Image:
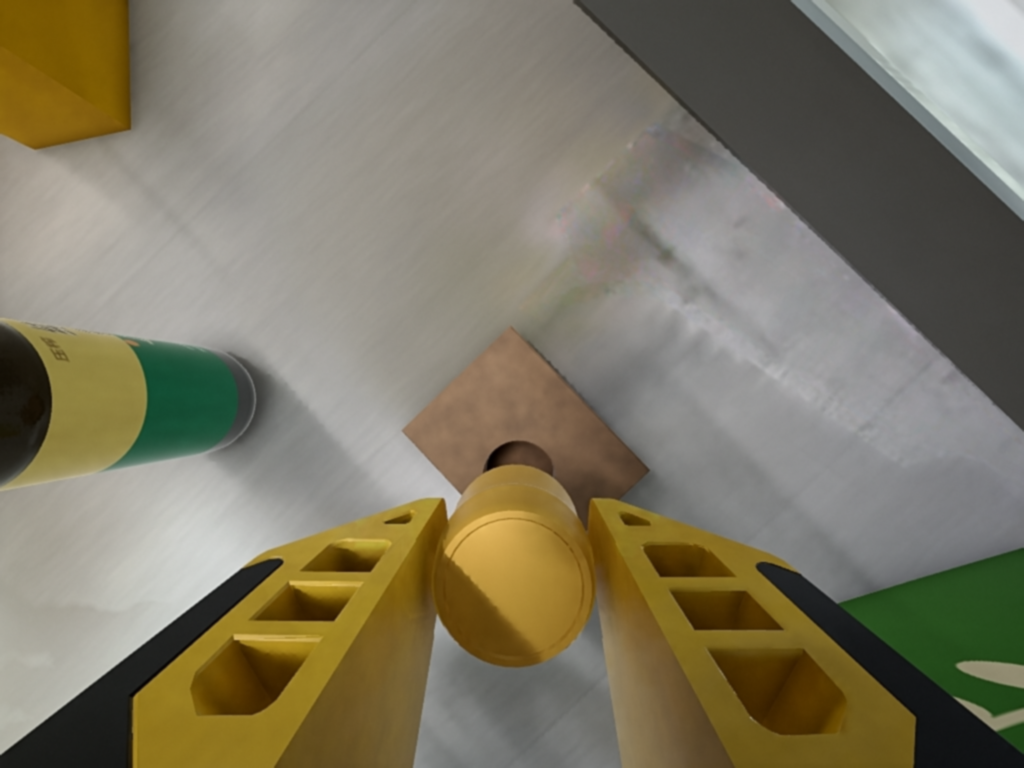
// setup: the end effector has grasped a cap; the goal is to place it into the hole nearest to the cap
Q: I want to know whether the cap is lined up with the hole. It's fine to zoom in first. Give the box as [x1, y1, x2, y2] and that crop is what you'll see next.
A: [400, 380, 670, 650]
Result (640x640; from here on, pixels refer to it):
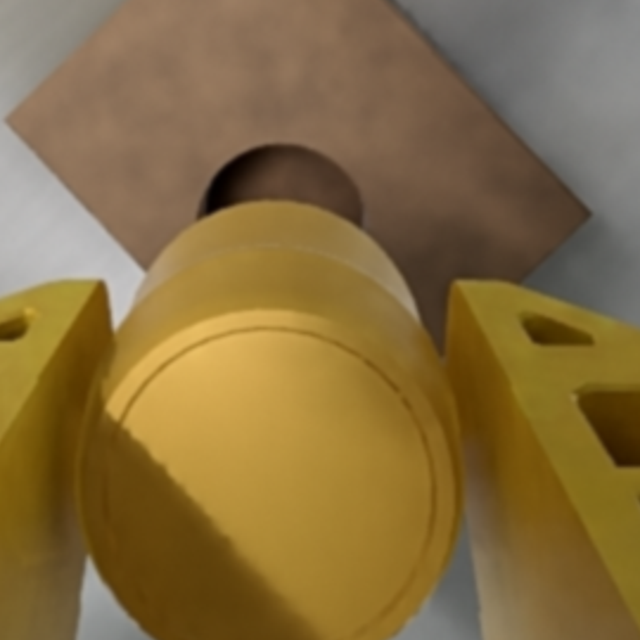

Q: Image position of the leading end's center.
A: (273, 345)

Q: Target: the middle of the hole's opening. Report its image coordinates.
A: (281, 230)

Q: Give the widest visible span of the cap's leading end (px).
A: 293

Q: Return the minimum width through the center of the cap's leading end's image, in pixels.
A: 288

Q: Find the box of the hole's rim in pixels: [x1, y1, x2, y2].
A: [195, 143, 368, 317]

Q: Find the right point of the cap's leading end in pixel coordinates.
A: (419, 346)

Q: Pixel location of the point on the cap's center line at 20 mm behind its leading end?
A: (271, 419)

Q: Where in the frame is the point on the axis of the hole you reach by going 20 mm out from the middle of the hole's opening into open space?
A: (279, 252)

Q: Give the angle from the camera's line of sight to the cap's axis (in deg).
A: 19

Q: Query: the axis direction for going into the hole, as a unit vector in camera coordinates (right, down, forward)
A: [0.04, 0.02, 1.00]

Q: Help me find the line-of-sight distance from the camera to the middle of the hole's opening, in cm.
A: 20.6 cm

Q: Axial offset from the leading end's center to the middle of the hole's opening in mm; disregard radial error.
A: Hard to tell from nearly end-on: roughly 82 to 103 mm. A look from the side would help.

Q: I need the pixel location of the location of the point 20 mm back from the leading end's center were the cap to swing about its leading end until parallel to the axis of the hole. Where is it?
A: (266, 415)

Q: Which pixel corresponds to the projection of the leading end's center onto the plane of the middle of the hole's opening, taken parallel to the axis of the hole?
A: (287, 201)

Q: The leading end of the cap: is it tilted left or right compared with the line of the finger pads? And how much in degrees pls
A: 1 degree left

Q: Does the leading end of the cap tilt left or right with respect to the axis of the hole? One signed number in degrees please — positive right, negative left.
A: -1

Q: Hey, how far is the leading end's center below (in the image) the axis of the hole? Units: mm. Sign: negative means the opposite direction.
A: -6.2

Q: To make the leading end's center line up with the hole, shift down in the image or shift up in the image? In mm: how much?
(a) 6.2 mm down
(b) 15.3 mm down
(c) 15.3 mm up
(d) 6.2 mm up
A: a

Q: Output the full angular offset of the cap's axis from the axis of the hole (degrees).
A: 2
